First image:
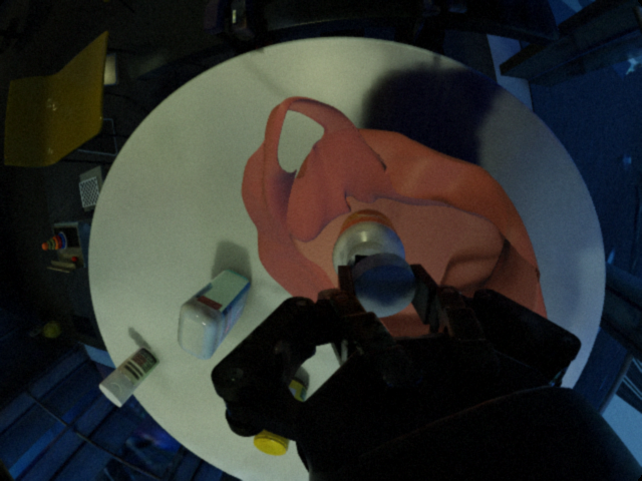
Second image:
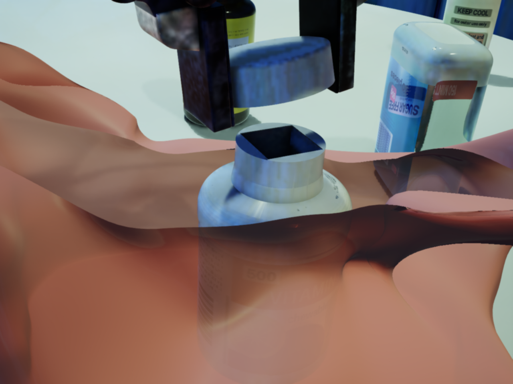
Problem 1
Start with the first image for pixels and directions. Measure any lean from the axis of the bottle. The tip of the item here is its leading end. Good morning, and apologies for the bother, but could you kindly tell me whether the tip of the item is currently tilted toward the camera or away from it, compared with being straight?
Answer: Toward

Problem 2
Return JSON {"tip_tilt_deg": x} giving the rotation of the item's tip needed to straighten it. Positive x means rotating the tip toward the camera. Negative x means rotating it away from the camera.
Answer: {"tip_tilt_deg": -14}

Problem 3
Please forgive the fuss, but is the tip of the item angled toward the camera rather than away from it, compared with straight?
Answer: Yes

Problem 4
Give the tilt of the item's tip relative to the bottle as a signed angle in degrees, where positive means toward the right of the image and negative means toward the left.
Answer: -5°

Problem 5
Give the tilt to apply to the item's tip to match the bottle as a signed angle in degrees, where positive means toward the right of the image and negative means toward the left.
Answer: +5°

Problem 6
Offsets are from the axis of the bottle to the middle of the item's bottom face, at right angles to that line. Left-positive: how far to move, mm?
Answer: 6.4 mm

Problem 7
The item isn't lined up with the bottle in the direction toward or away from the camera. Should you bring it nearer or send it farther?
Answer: Farther

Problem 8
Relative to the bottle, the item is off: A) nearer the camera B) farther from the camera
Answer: A

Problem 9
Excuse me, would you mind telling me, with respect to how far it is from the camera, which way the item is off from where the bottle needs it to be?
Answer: Too near the camera
